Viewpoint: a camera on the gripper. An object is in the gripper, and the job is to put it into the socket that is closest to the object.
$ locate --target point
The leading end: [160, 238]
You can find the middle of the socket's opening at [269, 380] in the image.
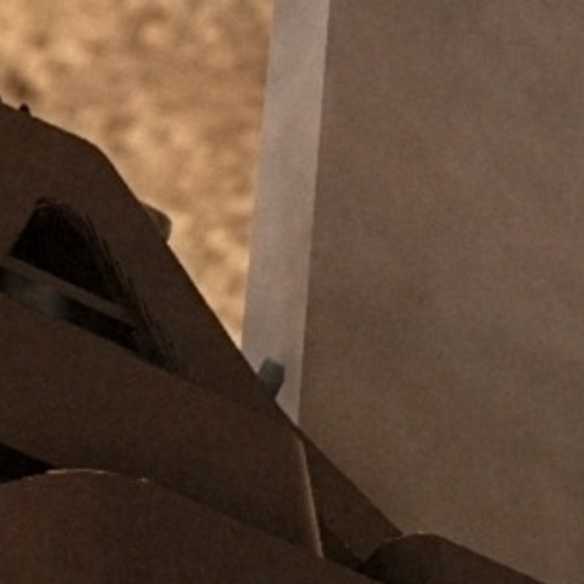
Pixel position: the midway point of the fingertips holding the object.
[13, 143]
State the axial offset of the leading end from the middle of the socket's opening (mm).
14.6 mm
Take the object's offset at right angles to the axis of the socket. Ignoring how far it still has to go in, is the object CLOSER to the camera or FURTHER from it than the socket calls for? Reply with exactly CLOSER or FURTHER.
FURTHER
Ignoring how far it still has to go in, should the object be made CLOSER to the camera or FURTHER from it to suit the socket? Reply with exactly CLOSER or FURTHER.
CLOSER
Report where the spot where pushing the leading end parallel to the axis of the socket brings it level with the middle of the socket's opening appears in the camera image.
[293, 293]
